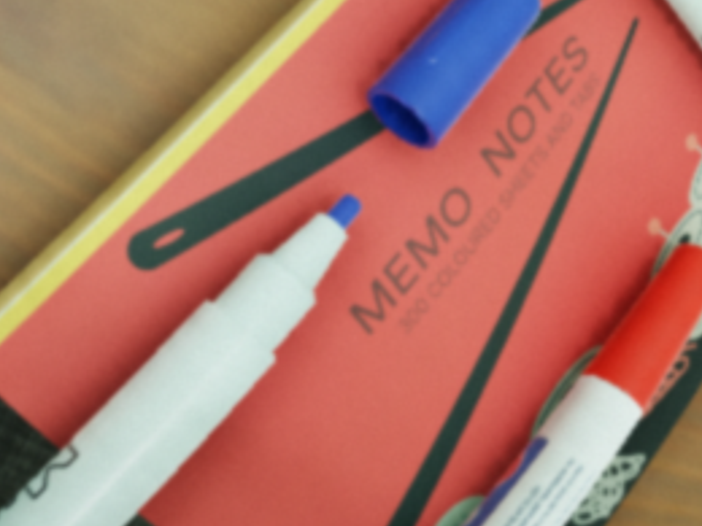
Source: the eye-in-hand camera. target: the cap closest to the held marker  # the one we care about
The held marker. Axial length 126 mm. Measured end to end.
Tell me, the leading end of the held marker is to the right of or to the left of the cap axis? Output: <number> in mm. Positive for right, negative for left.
3.1
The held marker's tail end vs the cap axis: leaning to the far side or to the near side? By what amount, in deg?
0°
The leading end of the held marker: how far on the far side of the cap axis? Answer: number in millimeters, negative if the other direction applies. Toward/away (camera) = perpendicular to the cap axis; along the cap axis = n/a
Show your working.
Leading end at [355, 199], cap at [400, 119]
Gap along the axis ≈ 15.5 mm
Pushed straight in, it lands at [411, 134]
Its miss has a component of 3.8 px to the far side
Scale that way ≈ 2.21 px/mm
Offset = 3.8 / 2.21 = 1.7 mm
=> 1.7
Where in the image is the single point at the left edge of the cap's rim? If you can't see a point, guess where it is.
[373, 96]
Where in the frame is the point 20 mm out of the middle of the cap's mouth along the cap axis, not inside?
[325, 204]
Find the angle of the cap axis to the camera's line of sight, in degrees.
68
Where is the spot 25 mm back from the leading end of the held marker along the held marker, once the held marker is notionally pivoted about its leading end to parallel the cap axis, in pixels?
[254, 309]
